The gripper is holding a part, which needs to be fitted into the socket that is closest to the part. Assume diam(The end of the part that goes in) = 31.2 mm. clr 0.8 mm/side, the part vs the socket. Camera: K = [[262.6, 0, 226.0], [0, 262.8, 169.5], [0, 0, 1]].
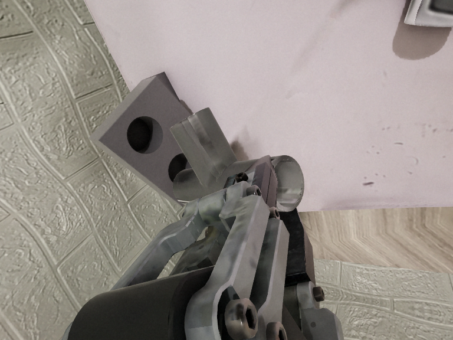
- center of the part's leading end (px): (188, 186)
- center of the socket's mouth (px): (183, 169)
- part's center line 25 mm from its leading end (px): (204, 186)
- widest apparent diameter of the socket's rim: 33 px
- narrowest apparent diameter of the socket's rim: 29 px
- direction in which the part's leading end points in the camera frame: [-0.62, 0.07, 0.78]
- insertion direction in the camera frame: [-0.64, -0.13, 0.76]
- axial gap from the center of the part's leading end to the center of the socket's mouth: 32.1 mm
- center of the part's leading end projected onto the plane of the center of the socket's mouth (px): (170, 180)
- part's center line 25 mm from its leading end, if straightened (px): (205, 192)

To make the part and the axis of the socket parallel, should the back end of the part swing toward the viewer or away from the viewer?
away

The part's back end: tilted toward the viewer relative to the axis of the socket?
yes

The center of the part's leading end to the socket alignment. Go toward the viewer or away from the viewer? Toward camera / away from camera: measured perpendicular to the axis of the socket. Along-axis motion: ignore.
away

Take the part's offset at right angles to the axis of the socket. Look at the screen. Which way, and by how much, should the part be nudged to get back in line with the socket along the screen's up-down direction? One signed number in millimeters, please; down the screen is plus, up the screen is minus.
-13.7 mm

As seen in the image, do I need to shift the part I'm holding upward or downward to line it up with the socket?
upward
